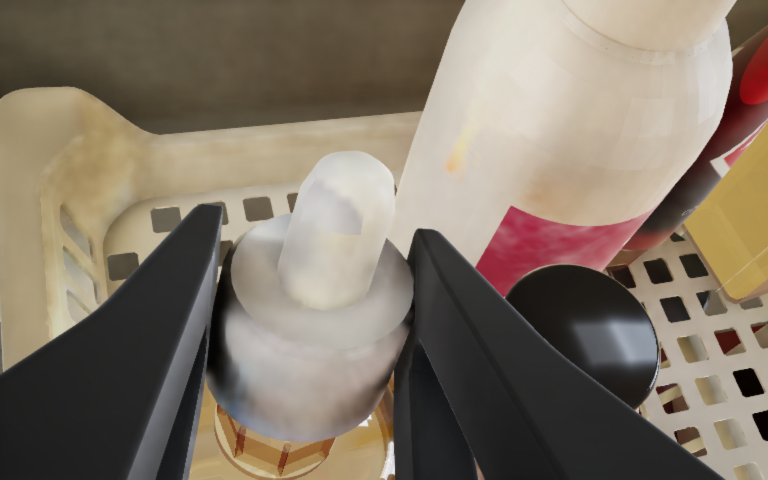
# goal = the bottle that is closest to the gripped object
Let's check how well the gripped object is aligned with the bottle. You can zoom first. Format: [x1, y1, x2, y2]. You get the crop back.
[100, 60, 520, 480]
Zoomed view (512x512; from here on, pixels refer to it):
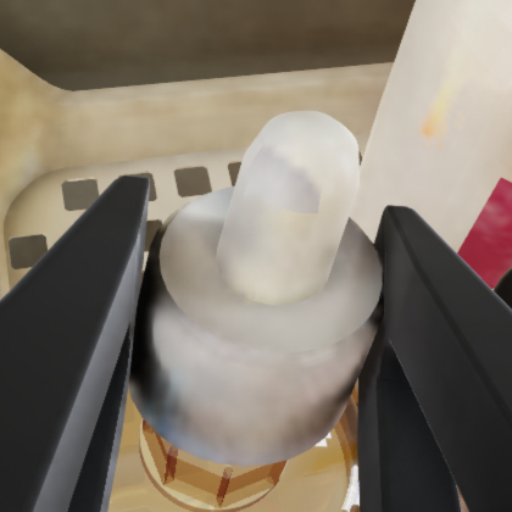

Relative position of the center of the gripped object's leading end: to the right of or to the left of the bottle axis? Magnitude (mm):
right, 0.5 mm

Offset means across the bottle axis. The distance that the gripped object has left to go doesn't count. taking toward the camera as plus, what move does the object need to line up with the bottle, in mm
-1.5 mm

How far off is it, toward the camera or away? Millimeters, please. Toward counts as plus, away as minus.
+1.5 mm

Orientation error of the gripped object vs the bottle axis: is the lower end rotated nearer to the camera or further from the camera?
nearer

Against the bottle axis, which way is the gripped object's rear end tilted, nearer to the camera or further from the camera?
further
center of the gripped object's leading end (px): x=240, y=366
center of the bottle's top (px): x=228, y=396
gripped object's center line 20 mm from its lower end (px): x=267, y=240
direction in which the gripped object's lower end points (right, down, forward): [-0.20, 0.70, 0.69]

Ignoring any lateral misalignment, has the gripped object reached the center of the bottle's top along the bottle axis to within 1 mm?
no
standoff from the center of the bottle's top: 13.6 mm
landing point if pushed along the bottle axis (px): x=229, y=409
